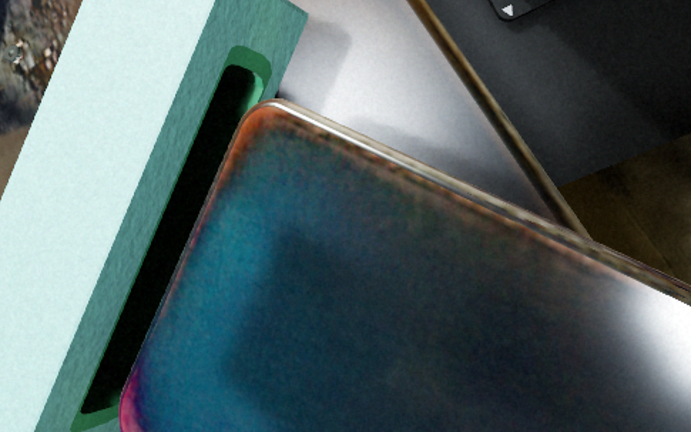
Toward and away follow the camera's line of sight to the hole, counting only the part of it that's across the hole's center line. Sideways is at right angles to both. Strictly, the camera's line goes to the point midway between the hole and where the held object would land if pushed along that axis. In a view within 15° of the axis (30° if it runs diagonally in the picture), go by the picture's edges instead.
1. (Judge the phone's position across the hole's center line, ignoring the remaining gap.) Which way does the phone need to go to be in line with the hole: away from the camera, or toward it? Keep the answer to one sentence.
It needs to go away from the camera.
